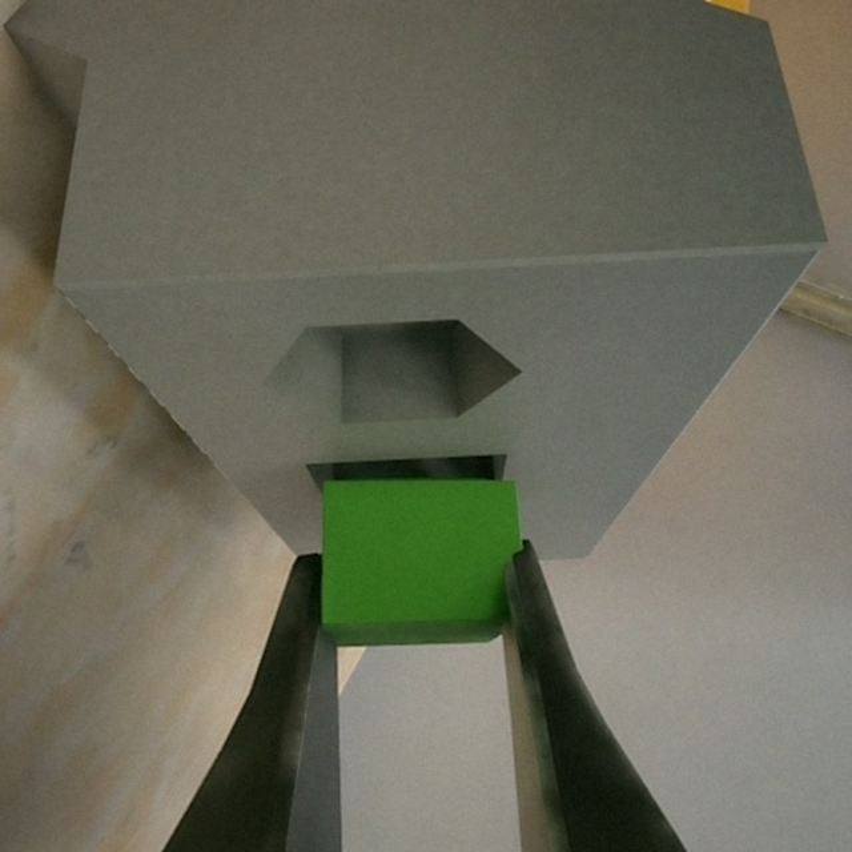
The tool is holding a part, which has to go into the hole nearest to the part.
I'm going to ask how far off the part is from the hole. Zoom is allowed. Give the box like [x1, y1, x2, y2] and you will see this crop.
[200, 330, 600, 730]
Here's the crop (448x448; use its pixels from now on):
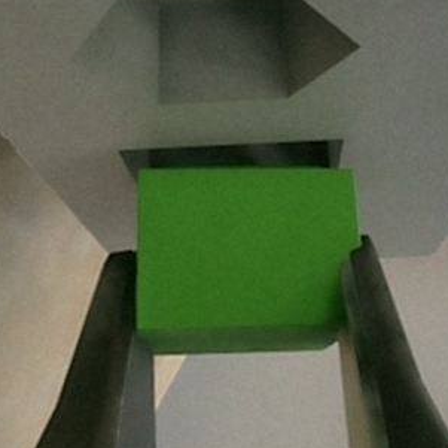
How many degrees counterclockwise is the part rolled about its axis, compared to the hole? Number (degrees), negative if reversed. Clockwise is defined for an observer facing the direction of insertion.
-9
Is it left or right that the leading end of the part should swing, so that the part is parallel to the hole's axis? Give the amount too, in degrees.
0°
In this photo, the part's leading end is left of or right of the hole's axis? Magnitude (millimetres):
left, 0.1 mm
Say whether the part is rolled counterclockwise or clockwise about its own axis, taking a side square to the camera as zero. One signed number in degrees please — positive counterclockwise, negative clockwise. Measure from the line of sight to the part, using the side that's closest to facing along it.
-6
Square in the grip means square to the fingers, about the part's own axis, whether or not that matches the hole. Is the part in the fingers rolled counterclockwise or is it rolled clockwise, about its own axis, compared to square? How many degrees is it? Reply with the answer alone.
clockwise, 9°
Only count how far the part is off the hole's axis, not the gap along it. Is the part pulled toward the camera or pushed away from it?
pulled
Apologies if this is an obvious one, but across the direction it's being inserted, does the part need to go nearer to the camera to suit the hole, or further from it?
further
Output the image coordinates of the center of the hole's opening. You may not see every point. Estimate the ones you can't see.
[236, 177]
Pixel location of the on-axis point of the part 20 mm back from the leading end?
[240, 315]
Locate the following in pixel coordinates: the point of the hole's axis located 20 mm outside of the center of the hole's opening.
[240, 300]
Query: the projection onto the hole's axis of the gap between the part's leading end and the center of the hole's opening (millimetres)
2.6 mm
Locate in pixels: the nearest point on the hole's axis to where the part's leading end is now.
[236, 193]
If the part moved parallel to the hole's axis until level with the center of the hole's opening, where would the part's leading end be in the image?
[235, 174]
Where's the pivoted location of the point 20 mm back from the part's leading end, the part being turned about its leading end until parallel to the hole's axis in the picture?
[240, 316]
